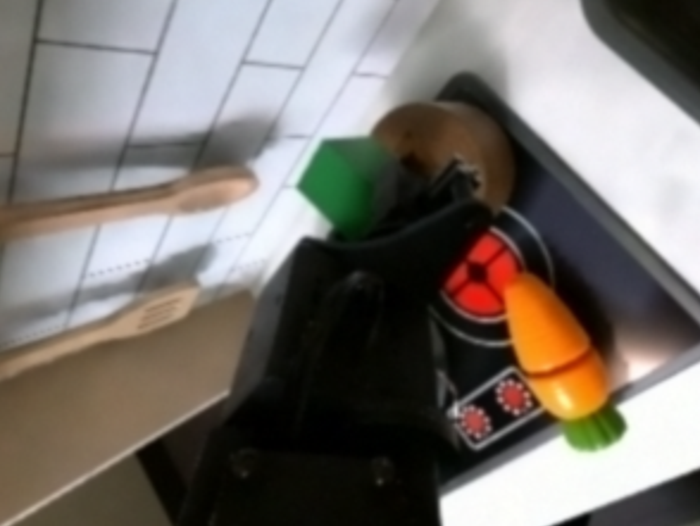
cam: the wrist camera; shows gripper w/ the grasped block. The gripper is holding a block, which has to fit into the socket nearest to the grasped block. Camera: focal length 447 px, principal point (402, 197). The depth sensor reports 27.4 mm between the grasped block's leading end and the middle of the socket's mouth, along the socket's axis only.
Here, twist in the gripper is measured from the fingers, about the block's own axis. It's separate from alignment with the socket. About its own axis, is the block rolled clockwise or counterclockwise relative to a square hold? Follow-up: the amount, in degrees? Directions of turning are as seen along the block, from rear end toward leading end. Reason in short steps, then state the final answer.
Across its leading end, its midline runs from (357, 156) to (414, 209)
Square in the fingers, that would run from (359, 154) to (411, 211)
So it's rolled about 5° counterclockwise
Answer: 5° counterclockwise

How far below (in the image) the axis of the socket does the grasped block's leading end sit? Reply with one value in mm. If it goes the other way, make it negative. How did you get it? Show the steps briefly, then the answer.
Leading end at (385, 182), socket at (416, 177)
Gap along the axis ≈ 27.4 mm
Pushed straight in, it lands at (415, 175)
Its miss has a component of 2.3 px up in the image
Scale that way ≈ 1.91 px/mm
Offset = 2.3 / 1.91 = 1.2 mm
Answer: -1.2

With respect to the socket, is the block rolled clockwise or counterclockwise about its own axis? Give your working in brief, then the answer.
Across its leading end, its midline runs from (357, 156) to (414, 209)
Matched to the socket, that would run from (359, 153) to (411, 212)
So it's rolled about 6° counterclockwise
Answer: Counterclockwise
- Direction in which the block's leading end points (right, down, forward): [0.47, -0.16, 0.87]
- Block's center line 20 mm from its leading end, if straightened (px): (358, 188)
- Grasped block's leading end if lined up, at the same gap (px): (386, 184)
